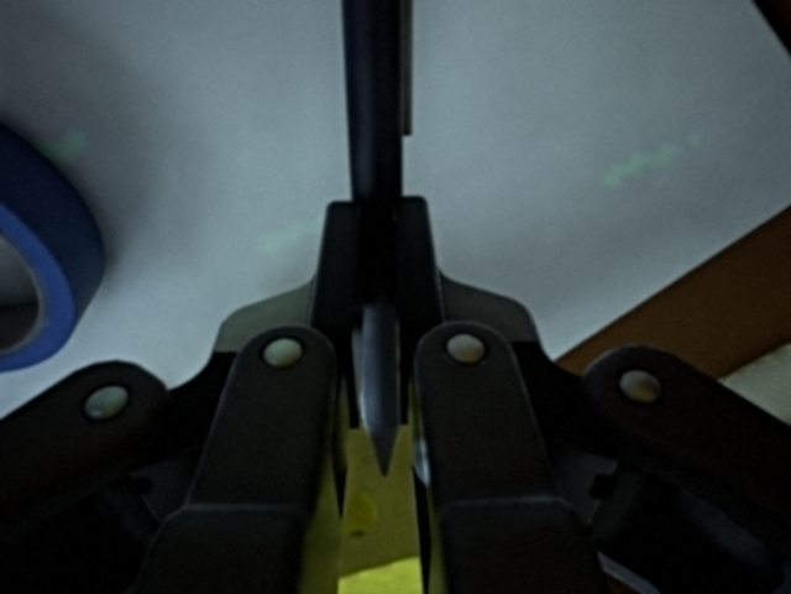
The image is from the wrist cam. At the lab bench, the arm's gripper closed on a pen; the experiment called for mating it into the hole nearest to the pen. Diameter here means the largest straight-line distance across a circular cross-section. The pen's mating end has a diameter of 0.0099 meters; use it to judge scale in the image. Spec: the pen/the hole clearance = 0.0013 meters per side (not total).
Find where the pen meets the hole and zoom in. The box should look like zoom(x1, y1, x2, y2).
zoom(300, 340, 510, 550)
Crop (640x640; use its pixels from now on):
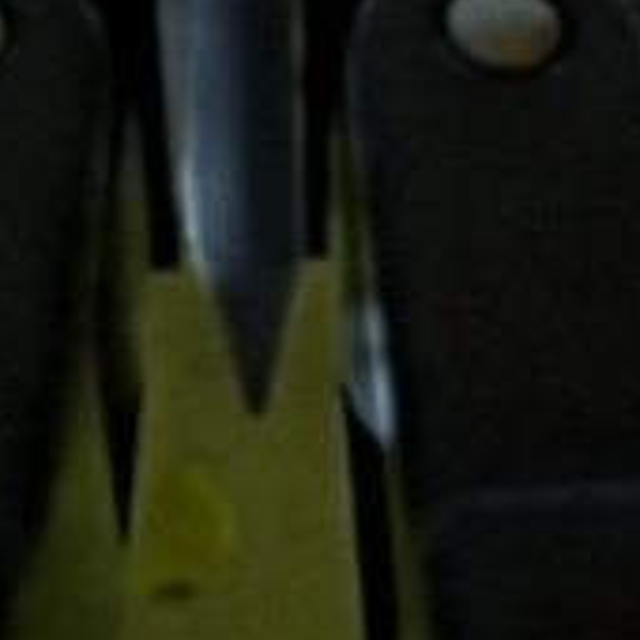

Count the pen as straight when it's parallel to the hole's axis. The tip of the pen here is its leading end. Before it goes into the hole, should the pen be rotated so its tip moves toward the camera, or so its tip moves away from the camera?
It should be rotated so its tip moves away from the camera.

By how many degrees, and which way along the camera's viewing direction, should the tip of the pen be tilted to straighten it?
14° away from the camera

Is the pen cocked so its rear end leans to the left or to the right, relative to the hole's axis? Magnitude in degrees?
Right, 1 deg

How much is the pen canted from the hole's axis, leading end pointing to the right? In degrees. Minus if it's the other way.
-1

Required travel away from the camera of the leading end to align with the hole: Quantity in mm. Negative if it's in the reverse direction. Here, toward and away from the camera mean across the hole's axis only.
-1

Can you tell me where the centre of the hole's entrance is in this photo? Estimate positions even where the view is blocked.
(164, 529)

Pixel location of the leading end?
(257, 404)

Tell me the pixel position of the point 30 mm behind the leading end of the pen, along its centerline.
(249, 121)

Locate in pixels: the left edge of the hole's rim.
(95, 537)

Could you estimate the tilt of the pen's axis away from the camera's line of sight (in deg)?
42 deg

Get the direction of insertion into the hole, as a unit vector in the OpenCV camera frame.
[0.00, 0.73, 0.68]

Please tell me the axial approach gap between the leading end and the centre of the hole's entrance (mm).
19 mm

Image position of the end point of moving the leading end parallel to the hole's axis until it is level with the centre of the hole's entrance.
(259, 508)
